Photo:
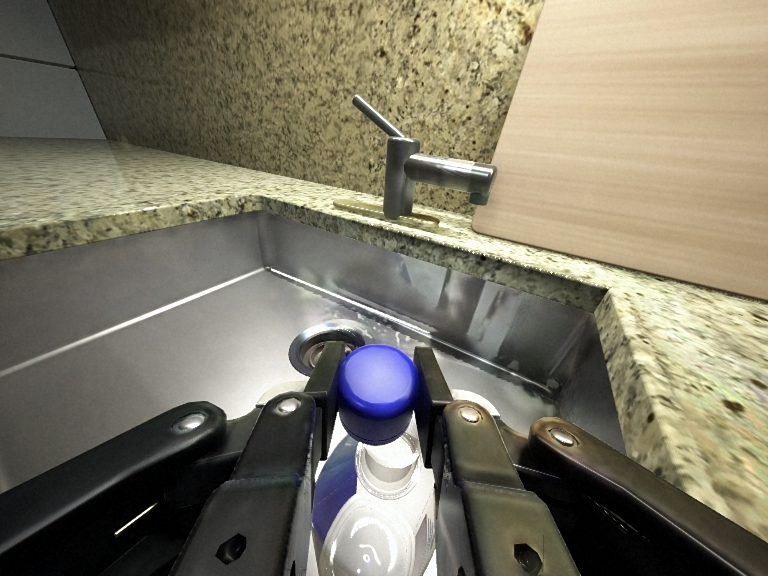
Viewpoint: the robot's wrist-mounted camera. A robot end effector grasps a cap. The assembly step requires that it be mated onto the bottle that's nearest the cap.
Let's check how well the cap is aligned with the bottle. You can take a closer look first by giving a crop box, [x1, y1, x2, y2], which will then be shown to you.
[250, 330, 450, 530]
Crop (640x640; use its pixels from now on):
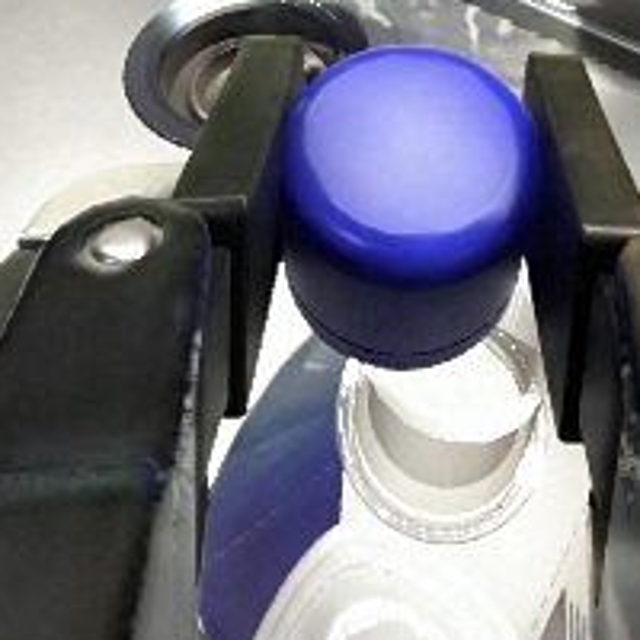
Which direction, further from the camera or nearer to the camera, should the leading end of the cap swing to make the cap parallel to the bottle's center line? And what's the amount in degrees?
4 degrees nearer
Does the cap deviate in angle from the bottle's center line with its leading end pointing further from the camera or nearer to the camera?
Further
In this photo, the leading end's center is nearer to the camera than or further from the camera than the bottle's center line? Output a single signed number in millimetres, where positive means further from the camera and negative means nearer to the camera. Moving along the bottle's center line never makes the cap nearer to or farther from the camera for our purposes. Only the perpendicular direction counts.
3.3
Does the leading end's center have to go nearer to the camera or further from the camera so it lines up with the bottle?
Nearer
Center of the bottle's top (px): (457, 331)
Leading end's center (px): (402, 242)
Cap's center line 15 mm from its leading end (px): (408, 173)
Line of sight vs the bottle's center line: 29 degrees
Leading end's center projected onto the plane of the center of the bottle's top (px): (396, 295)
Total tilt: 4 degrees
